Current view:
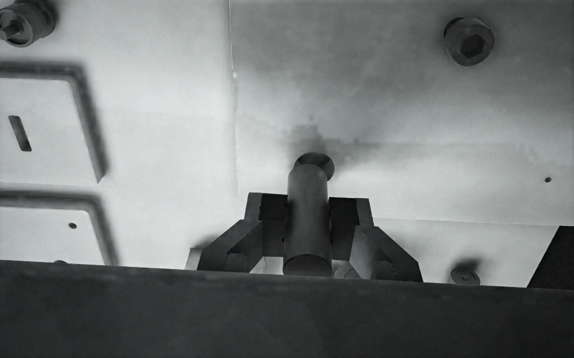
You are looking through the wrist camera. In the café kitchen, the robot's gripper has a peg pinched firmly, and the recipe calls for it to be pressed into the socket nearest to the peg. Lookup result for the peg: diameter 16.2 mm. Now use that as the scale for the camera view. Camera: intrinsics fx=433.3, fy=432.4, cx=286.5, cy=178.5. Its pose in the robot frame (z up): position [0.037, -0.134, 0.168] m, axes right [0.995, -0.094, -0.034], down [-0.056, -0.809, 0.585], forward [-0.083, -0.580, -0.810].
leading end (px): (307, 179)
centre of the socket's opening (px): (314, 169)
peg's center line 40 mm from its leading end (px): (307, 251)
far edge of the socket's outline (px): (314, 185)
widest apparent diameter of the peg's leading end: 39 px
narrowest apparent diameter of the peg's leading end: 30 px
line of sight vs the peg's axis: 38.3°
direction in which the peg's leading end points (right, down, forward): [0.04, -0.62, 0.78]
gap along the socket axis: 2.3 mm
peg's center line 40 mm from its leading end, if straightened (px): (307, 247)
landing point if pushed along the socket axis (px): (307, 175)

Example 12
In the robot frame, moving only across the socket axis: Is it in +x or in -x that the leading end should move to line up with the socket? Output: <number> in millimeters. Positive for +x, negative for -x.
3.0

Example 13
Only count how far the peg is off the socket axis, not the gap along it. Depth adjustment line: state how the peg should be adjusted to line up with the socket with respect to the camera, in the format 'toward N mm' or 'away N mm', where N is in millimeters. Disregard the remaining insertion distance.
toward 3.2 mm

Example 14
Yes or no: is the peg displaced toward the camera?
No

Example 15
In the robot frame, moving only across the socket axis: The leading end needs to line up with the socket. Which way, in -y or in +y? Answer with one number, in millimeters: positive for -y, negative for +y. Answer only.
-3.1

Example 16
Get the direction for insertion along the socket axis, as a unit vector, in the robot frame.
[0.00, 0.00, -1.00]

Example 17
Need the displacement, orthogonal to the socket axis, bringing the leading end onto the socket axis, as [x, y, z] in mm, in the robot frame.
[3.0, 3.1, 0.0]

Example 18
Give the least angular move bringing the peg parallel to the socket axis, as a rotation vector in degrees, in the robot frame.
[-2, 0, 0]

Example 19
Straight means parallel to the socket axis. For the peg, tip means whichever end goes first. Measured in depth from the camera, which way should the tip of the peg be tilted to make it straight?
Away from the camera

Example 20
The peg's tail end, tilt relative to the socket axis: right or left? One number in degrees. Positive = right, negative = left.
-0.3
